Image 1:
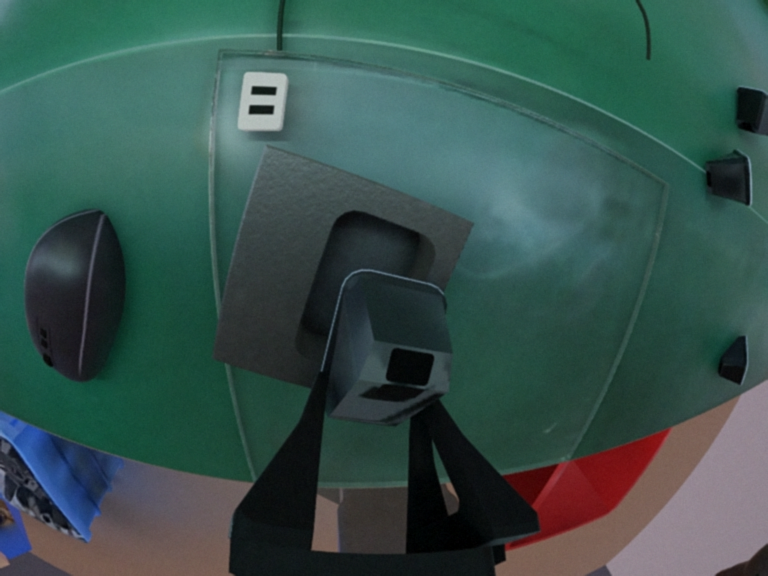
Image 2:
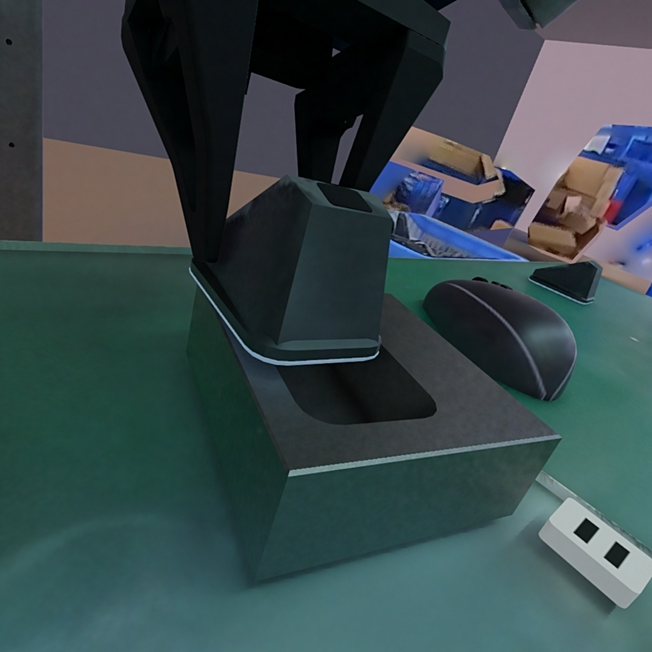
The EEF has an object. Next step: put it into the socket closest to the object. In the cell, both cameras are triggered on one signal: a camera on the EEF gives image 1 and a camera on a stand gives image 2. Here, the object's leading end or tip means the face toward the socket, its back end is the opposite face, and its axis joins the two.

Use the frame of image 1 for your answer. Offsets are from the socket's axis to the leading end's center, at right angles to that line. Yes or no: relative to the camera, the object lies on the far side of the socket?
Yes

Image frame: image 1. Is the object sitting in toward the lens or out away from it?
out

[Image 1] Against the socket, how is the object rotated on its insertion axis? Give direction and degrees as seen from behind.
Anticlockwise 6°

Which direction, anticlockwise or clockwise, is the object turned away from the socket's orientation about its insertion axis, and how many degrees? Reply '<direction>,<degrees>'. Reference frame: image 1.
anticlockwise,6

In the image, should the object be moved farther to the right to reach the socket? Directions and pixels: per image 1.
No

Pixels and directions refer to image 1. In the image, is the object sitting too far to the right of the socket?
Yes

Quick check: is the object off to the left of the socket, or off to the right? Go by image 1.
It's off to the right.
